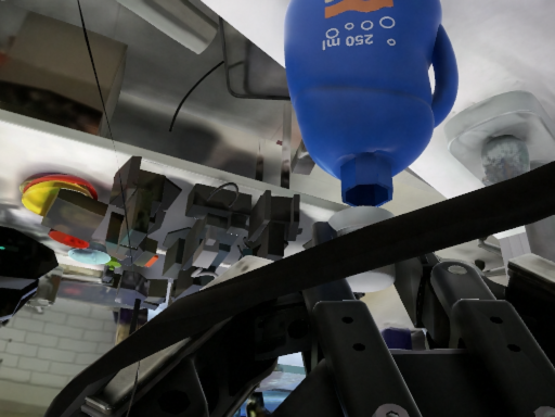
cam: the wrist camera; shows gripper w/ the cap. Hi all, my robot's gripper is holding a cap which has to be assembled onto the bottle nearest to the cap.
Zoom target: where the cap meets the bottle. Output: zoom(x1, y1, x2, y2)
zoom(280, 150, 470, 340)
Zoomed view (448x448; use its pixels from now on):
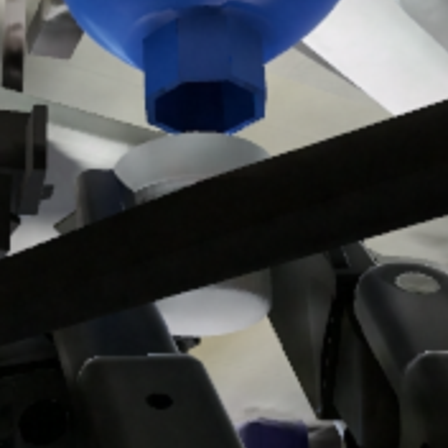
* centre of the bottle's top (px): (205, 108)
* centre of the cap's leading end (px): (192, 171)
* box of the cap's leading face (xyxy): [112, 129, 274, 208]
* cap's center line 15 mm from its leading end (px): (201, 260)
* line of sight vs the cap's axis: 61 degrees
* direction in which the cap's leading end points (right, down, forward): [0.01, -0.86, 0.51]
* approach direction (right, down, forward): [0.04, -0.87, 0.49]
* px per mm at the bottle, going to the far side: 3.3
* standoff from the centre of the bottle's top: 10.1 mm
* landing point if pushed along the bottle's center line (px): (189, 115)
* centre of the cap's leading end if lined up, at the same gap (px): (208, 164)
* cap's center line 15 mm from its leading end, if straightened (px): (197, 261)
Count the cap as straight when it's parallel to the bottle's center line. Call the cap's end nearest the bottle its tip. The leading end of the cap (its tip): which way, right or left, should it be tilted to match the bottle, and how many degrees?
Right, 2°
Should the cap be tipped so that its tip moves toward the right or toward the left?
Its tip should move toward the right.
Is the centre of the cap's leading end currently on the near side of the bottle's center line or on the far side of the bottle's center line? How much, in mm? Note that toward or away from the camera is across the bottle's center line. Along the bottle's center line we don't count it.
1.9 mm to the far side
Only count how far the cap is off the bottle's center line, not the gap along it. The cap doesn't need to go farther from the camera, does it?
No, it doesn't.
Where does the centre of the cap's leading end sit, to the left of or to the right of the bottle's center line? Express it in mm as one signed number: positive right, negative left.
-2.5
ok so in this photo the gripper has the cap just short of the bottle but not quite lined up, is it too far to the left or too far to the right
too far to the left
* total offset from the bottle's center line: 3.2 mm
